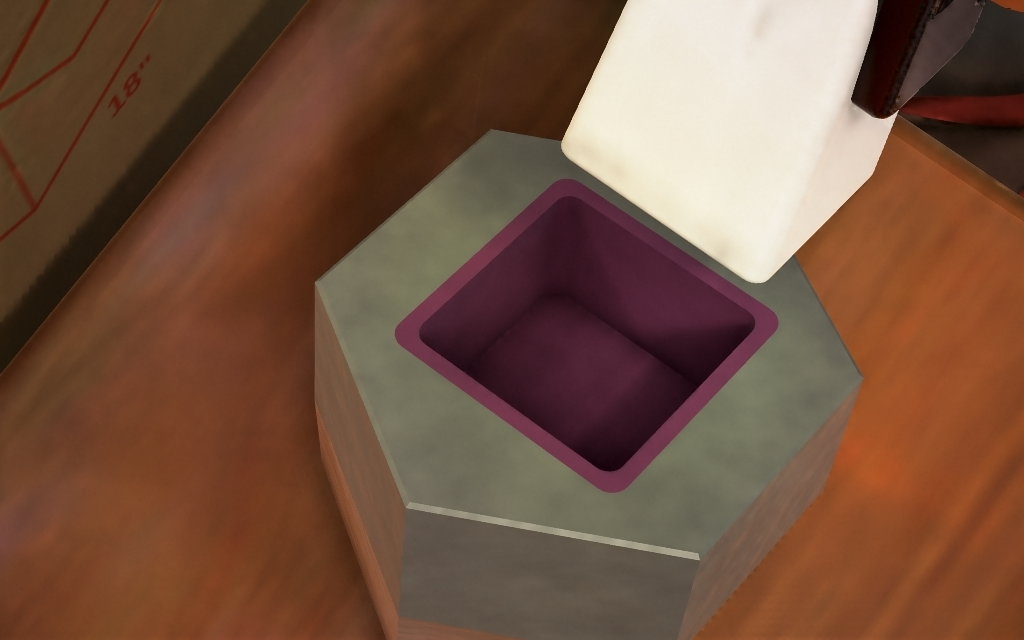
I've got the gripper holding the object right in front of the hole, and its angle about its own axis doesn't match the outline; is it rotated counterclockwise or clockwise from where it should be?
It's rotated 2.4° counterclockwise from where it should be.
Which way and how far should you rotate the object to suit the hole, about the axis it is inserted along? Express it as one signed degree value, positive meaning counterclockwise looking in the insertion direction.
-2.4°
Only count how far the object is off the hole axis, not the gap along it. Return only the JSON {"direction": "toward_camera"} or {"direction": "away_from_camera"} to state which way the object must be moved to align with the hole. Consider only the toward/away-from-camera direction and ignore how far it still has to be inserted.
{"direction": "toward_camera"}
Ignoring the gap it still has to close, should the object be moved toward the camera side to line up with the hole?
Yes
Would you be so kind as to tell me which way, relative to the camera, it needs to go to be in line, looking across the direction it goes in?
Toward the camera
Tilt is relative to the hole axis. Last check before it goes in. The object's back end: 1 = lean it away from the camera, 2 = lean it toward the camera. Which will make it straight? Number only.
2
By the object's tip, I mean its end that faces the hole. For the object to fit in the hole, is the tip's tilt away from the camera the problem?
No
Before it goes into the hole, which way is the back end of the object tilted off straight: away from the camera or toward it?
The back end is tilted 7.4° away from the camera.
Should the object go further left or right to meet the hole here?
left
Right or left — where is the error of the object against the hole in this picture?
Right
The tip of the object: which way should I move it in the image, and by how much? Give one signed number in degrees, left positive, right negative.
-8.3°
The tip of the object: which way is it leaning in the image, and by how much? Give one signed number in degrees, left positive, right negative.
8.3°
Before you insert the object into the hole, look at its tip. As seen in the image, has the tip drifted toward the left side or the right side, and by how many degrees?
The left side, 8.3 degrees
